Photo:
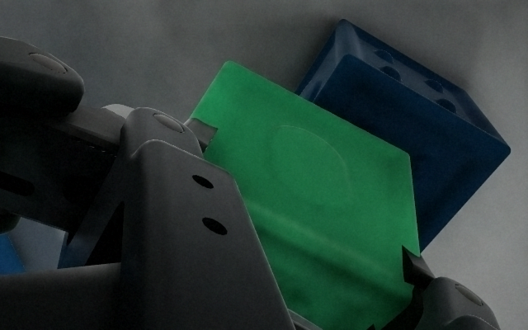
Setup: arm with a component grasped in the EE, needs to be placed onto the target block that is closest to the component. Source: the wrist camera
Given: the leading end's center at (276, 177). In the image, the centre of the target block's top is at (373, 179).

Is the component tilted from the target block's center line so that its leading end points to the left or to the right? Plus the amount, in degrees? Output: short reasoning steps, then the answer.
Leading end at (276, 177)
20 mm back along its center line: (264, 221)
If it were straight, that would be at (269, 214)
The difference has a component of 5.4 px to the left
At about 3.89 px/mm, that's 5.4 / 3.89 = 1.4 mm
Its tail end leans asin(1.4 / 20) = 4° that way, so its leading end points to the right
So: right, 4°
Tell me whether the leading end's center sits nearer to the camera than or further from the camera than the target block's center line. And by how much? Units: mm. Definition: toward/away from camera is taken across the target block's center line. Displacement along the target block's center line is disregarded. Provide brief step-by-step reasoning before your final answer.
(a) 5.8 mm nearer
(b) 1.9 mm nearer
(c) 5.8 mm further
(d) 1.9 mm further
Leading end at (276, 177), target block at (373, 179)
Gap along the axis ≈ 3.7 mm
Pushed straight on, it lands at (277, 172)
Its miss has a component of 5.9 px nearer to the camera
Scale that way ≈ 3.03 px/mm
Offset = 5.9 / 3.03 = 1.9 mm
So: b
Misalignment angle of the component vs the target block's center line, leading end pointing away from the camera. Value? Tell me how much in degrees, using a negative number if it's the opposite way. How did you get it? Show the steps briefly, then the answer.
Leading end at (276, 177)
20 mm back along its center line: (264, 221)
If it were straight, that would be at (269, 214)
The difference has a component of 8.3 px further from the camera
At about 3.34 px/mm, that's 8.3 / 3.34 = 2.5 mm
Its tail end leans asin(2.5 / 20) = 7° that way, so its leading end points nearer to the camera
So: -7
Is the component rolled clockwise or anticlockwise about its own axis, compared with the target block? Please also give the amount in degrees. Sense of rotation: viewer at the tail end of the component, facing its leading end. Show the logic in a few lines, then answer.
Across its leading end, its midline runs from (191, 135) to (358, 218)
Matched to the target block, that would run from (193, 132) to (356, 221)
So it's rolled about 2° anticlockwise
So: anticlockwise, 2°
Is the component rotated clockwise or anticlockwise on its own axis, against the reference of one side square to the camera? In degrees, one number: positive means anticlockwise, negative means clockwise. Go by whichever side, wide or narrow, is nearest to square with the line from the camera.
-14
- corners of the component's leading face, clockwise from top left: (228, 56), (412, 152), (314, 272), (162, 199)
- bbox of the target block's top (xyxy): [247, 50, 515, 283]
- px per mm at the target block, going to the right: 3.5
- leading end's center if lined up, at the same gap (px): (374, 185)
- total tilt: 8°
